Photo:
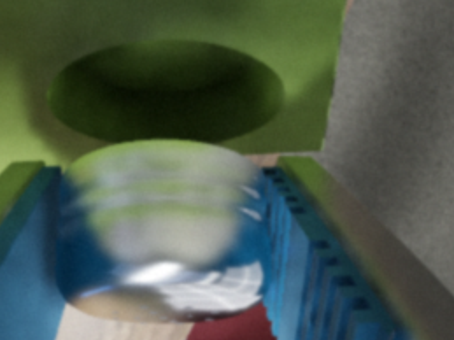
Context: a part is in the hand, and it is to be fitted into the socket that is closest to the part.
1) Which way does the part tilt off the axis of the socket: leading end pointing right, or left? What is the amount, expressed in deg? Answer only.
0°
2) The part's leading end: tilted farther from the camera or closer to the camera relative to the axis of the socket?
farther
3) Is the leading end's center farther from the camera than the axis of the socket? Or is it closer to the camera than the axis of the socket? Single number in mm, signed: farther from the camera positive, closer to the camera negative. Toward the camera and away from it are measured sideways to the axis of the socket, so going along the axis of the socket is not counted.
6
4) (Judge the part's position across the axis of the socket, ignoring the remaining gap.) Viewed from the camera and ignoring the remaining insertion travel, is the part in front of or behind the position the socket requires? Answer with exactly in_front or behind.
behind
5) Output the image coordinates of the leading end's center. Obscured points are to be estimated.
[163, 189]
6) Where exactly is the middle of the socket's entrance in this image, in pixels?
[166, 104]
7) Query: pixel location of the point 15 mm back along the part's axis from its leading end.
[163, 278]
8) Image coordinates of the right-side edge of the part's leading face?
[264, 190]
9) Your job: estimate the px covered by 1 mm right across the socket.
6.2
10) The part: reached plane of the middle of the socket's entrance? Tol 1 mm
no
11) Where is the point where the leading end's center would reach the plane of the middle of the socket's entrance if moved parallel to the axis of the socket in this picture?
[162, 119]
